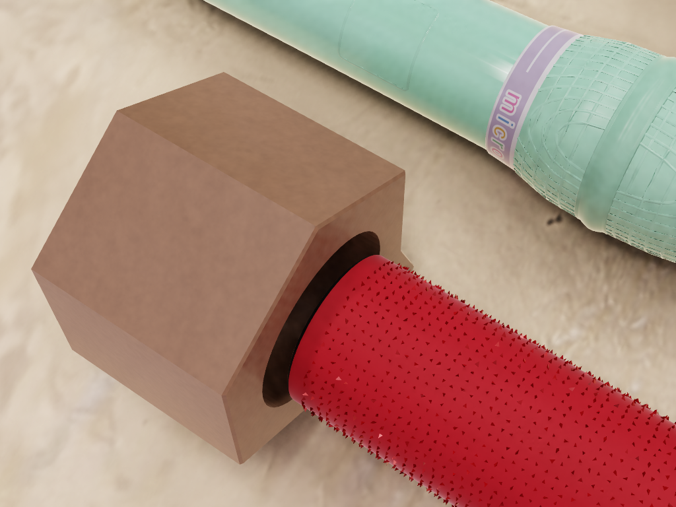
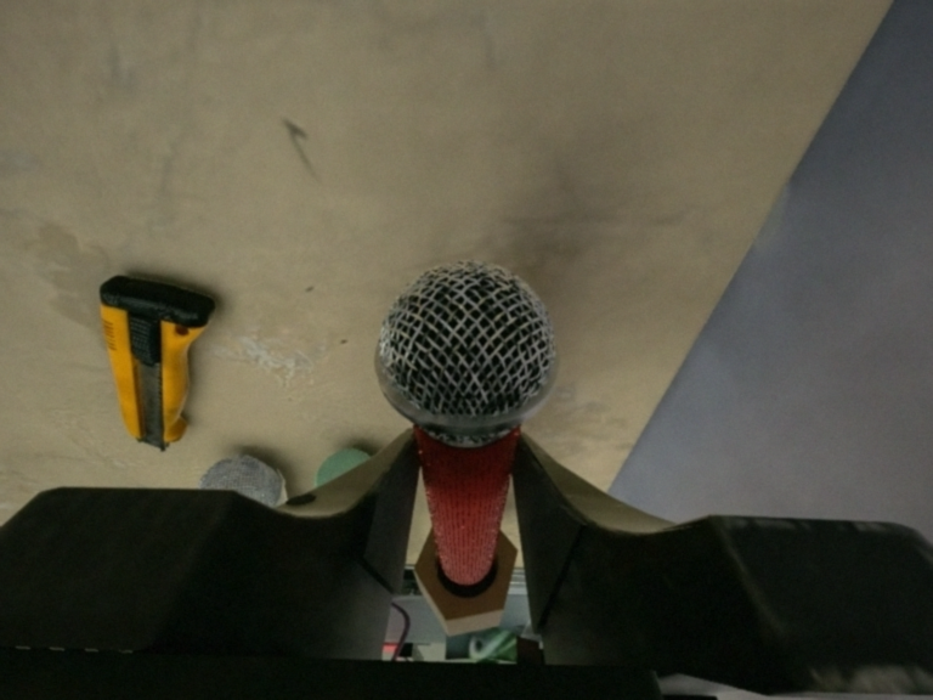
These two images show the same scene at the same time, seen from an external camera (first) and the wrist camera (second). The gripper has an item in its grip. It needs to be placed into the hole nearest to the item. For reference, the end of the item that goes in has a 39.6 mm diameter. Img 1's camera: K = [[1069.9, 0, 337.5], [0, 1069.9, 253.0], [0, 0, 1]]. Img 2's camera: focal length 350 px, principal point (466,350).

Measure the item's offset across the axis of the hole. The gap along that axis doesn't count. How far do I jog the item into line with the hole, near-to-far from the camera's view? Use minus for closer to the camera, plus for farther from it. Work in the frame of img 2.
-3.0 mm
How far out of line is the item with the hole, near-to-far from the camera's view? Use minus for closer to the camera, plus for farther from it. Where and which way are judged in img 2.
+3.0 mm
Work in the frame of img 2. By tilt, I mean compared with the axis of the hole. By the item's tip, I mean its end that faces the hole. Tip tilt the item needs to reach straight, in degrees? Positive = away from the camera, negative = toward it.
-3°
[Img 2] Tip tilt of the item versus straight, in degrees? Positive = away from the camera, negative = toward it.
+3°
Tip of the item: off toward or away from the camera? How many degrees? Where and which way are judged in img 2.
Away, 3°
